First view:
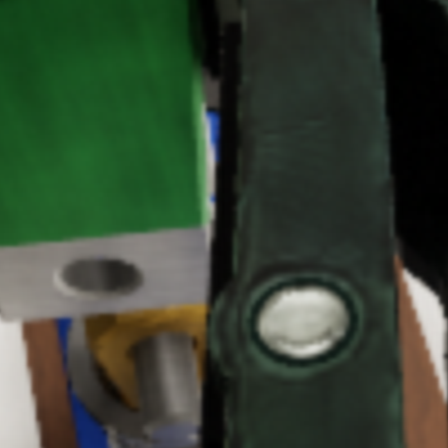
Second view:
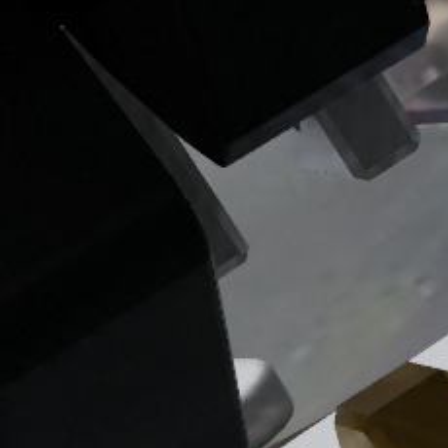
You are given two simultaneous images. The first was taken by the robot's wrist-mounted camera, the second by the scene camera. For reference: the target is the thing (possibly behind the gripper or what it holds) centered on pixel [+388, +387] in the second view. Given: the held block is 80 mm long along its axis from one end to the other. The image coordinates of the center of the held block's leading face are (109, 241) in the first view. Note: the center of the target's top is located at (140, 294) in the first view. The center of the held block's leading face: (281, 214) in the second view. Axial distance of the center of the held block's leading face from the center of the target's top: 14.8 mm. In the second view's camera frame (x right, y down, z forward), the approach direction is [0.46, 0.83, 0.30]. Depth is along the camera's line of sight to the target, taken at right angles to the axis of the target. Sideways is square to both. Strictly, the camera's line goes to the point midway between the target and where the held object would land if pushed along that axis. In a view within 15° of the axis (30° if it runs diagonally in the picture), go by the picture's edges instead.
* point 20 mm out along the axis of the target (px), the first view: (101, 221)
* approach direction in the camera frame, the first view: [0.26, 0.55, 0.80]
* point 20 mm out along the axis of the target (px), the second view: (245, 149)
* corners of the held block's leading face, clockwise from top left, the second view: (143, 280), (367, 135), (429, 143), (188, 300)
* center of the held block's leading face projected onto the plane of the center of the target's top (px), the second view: (387, 389)
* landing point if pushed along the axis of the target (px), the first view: (138, 293)
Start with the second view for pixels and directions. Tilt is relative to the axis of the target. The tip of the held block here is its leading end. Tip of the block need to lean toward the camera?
No
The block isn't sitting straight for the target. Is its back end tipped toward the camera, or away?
Away
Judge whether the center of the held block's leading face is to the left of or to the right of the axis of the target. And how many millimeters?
0.2 mm left
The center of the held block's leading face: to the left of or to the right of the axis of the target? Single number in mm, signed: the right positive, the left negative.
-0.2
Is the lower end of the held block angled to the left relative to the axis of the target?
no
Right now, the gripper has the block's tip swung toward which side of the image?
Right
